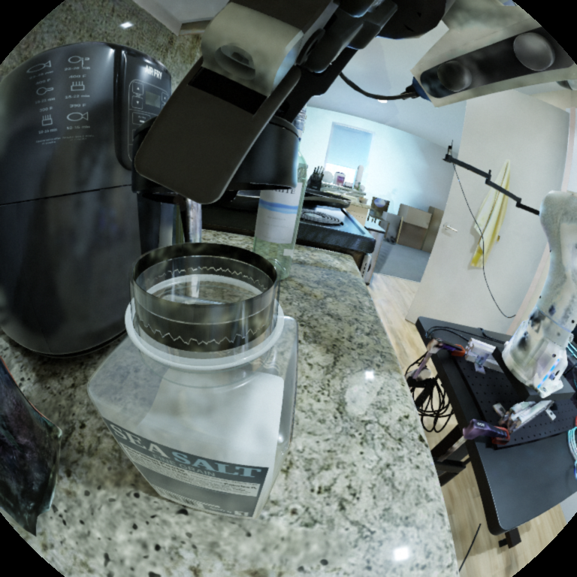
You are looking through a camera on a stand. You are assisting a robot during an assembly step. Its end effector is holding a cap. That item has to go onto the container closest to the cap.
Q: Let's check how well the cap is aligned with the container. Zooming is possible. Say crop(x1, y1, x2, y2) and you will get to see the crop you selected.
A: crop(90, 160, 350, 420)
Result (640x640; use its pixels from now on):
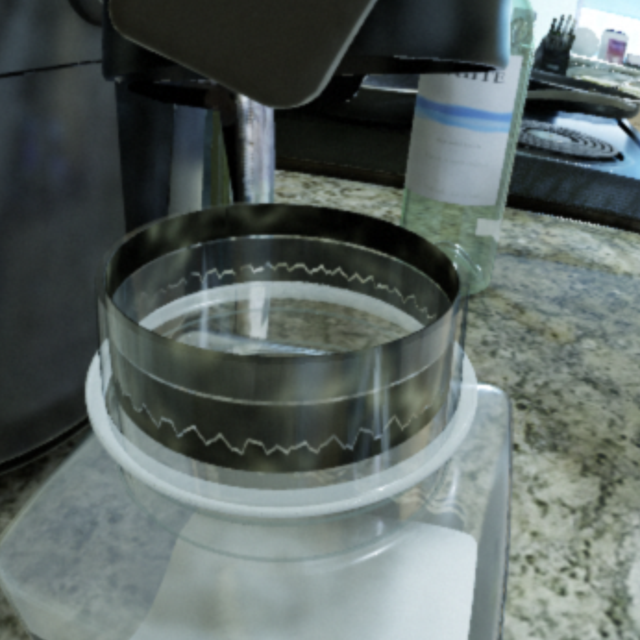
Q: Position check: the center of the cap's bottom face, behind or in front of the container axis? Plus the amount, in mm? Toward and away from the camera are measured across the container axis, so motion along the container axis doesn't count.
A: behind, 13 mm
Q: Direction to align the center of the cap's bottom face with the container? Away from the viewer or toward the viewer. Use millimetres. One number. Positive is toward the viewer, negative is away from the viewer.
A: 13
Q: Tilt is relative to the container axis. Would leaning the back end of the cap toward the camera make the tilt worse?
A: No
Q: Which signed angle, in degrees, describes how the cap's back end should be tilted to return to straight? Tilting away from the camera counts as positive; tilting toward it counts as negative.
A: -9°
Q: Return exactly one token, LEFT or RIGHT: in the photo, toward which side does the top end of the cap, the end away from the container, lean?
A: LEFT
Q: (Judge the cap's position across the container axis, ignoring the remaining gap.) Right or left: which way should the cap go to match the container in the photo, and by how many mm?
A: Left, 1 mm
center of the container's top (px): [282, 260]
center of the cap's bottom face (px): [305, 69]
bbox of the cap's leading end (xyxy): [102, 55, 508, 82]
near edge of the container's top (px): [279, 365]
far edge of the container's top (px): [286, 200]
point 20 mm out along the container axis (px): [292, 104]
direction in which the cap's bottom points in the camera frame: [-0.04, 0.94, 0.34]
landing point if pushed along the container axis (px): [293, 226]
